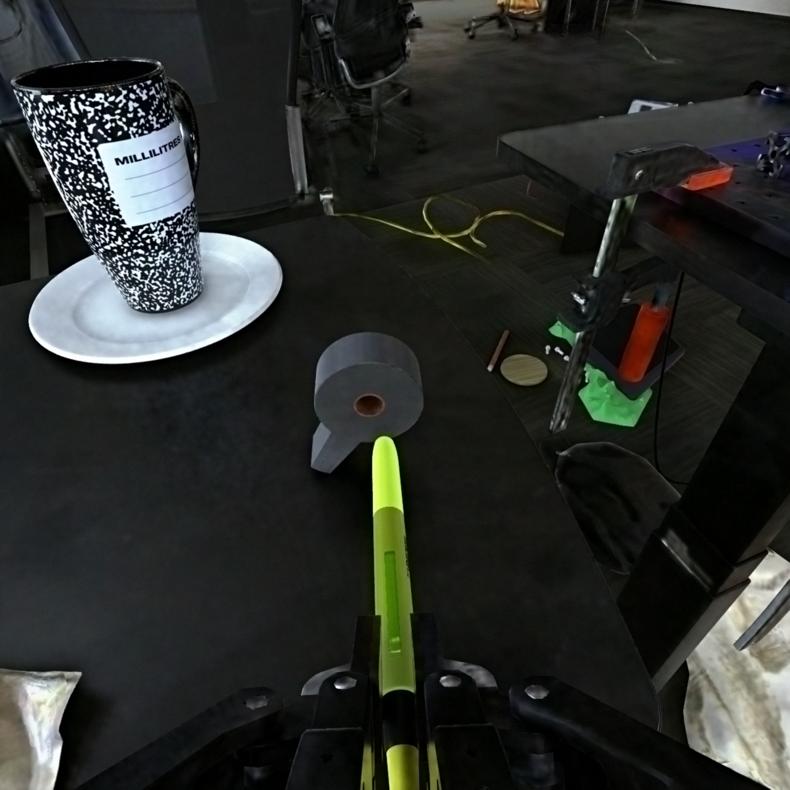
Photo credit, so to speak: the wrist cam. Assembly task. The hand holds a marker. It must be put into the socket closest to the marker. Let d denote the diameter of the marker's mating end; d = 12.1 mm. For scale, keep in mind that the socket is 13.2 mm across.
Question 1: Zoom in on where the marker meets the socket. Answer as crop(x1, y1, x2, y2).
crop(290, 380, 460, 550)
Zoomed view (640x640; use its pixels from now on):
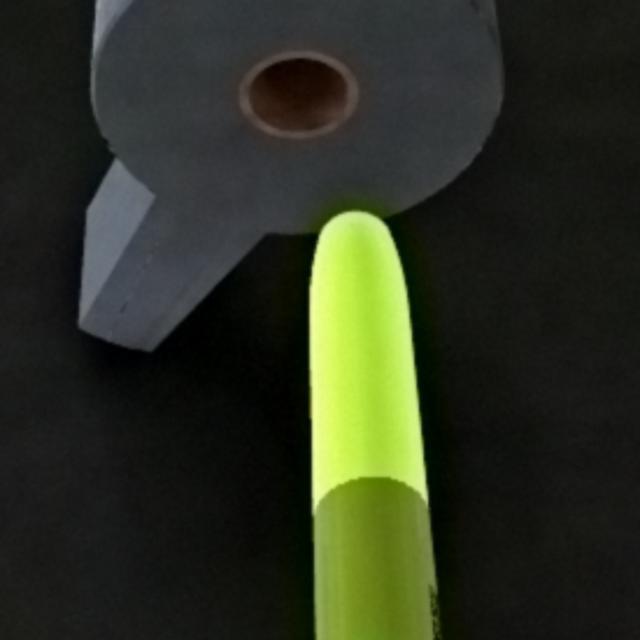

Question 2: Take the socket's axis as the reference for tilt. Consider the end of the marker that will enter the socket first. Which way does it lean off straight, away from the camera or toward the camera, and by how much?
Away from the camera, 11°

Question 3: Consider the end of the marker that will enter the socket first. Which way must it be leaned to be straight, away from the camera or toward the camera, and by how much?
Toward the camera, 11°

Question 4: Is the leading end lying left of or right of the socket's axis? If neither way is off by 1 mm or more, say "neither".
Right

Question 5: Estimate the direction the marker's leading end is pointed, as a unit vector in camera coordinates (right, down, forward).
[-0.05, -0.52, 0.85]

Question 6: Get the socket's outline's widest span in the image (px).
100 px

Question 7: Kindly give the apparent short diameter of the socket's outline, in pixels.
73 px

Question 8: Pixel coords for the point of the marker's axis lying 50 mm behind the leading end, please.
(370, 512)

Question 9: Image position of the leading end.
(354, 236)

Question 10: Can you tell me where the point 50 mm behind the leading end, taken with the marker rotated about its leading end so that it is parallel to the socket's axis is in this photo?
(374, 570)

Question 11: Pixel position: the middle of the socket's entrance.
(298, 95)

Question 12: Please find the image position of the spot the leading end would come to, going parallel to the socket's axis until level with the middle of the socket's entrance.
(349, 146)

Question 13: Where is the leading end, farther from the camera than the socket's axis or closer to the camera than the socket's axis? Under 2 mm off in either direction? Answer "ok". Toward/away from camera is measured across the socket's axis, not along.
Farther

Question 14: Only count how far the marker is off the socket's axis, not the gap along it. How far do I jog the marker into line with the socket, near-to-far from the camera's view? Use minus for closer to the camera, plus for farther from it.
-9.8 mm

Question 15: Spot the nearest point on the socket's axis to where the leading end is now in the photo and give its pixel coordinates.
(302, 184)

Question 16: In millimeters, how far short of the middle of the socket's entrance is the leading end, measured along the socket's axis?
16.3 mm

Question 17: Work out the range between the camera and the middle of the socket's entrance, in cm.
26.5 cm

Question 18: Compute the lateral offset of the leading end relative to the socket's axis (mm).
11.7 mm
